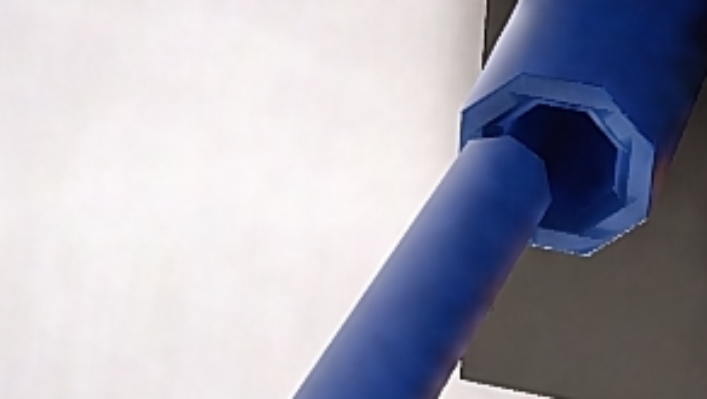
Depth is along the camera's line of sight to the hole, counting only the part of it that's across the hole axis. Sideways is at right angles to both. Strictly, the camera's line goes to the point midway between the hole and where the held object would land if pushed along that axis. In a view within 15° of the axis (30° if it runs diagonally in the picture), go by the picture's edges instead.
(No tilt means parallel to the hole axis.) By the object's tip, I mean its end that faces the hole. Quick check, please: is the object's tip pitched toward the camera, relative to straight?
No

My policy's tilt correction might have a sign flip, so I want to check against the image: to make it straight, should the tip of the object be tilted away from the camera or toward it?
The tip should be tilted toward the camera.

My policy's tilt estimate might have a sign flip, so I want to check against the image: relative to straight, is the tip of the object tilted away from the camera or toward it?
The tip is tilted away from the camera.

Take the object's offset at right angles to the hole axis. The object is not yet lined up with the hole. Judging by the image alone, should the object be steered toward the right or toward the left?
Toward the right
